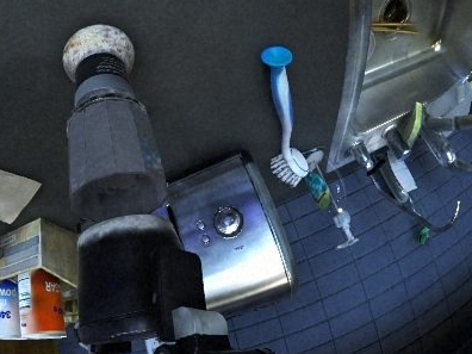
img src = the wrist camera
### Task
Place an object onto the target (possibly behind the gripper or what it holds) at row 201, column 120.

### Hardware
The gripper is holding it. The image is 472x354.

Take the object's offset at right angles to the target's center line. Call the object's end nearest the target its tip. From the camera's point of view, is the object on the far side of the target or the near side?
The far side

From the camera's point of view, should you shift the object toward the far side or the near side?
The near side

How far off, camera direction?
17 mm too far from the camera.
